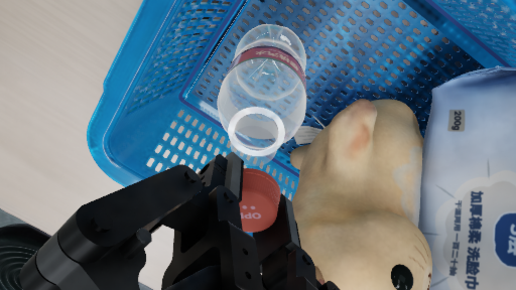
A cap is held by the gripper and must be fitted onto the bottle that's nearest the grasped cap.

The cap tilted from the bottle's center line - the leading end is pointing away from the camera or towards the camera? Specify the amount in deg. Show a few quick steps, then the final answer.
If it were straight, the cap would be seen about 37° from end-on
It's seen about 43° from end-on
Its tail end leans 43 - 37 = 6° away from the camera, so its leading end points towards the camera
Final answer: 6° towards
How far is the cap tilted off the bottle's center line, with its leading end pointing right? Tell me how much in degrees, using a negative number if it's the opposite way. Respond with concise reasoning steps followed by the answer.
Leading end at (251, 190)
10 mm back along its center line: (248, 205)
If it were straight, that would be at (249, 203)
The difference has a component of 0.8 px left
At about 2.12 px/mm, that's 0.8 / 2.12 = 0.4 mm
Its tail end leans asin(0.4 / 10) = 2° that way, so its leading end points right
Final answer: 2
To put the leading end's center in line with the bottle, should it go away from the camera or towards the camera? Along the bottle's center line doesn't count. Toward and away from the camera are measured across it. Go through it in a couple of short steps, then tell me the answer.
Leading end at (251, 190), bottle at (256, 133)
Gap along the axis ≈ 37.8 mm
Pushed straight on, it lands at (258, 151)
Its miss has a component of 17.6 px away from the camera
Scale that way ≈ 1.52 px/mm
Offset = 17.6 / 1.52 = 11.6 mm
Final answer: towards
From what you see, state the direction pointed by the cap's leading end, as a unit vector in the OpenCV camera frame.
[0.14, -0.58, 0.80]
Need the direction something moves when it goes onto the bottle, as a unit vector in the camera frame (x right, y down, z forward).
[0.09, -0.50, 0.86]
